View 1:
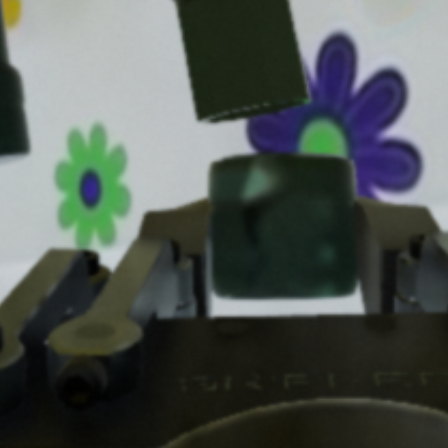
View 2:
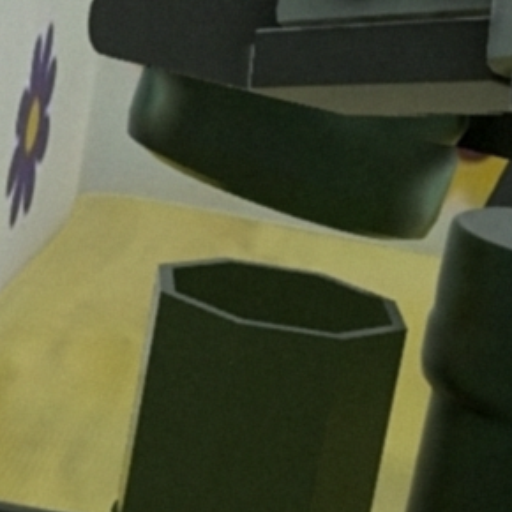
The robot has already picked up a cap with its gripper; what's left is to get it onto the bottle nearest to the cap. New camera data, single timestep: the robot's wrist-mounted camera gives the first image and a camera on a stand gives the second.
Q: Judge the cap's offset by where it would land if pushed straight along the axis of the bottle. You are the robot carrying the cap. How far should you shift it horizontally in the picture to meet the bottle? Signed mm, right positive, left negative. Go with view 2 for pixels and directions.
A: +3 mm
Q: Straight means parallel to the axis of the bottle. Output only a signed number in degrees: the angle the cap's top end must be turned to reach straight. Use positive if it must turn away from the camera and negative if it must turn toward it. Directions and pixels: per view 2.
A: -5
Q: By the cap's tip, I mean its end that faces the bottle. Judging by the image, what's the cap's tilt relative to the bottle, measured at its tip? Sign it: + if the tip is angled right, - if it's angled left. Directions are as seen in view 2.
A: -9°
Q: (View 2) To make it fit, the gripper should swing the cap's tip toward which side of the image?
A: Right
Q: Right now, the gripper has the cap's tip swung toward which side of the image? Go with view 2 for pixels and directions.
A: Left
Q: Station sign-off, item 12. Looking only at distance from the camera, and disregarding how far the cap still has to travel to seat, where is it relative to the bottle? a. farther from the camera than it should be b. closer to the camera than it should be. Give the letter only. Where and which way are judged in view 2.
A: b
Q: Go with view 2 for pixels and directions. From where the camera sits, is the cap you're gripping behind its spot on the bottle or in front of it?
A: In front
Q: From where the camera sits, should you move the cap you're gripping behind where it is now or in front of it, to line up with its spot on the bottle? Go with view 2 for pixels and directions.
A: Behind
